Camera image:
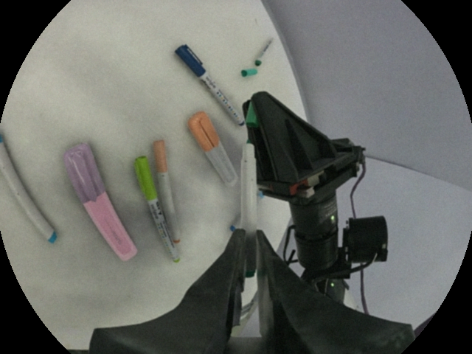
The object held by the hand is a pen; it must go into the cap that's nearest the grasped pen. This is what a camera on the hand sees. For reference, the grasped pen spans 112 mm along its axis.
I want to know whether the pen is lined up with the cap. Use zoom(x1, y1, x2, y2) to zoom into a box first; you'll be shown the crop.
zoom(190, 100, 290, 200)
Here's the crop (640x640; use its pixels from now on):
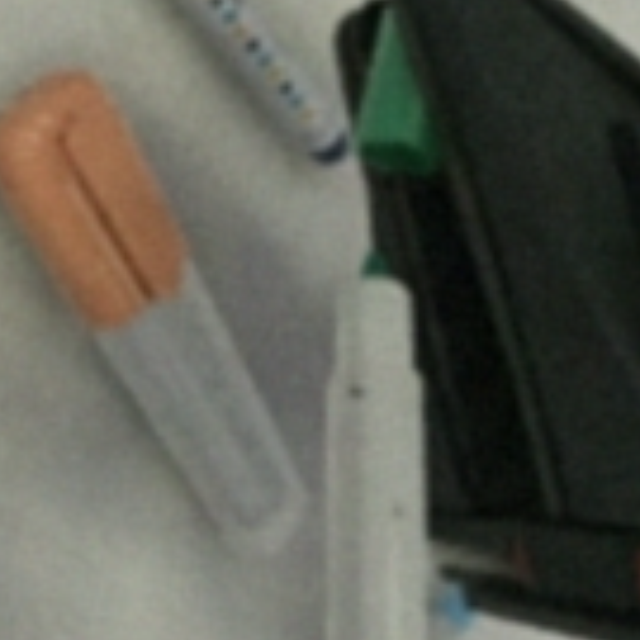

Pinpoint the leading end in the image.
(373, 251)

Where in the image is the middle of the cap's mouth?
(393, 156)

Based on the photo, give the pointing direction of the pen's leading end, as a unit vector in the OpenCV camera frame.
[0.01, -0.96, 0.28]

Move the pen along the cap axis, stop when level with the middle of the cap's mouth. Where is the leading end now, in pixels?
(395, 160)

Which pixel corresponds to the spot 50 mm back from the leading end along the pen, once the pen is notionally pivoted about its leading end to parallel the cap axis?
(284, 615)

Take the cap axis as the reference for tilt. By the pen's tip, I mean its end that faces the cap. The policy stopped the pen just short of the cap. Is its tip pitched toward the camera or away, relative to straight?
Its tip is pitched away from the camera.

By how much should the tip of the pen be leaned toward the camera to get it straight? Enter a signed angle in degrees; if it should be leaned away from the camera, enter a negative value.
14°

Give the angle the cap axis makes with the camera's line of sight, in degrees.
69°

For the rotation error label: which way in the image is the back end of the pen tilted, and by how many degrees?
Right, 13°

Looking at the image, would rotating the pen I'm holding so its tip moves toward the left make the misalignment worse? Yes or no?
Yes

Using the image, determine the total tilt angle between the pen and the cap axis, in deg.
19°
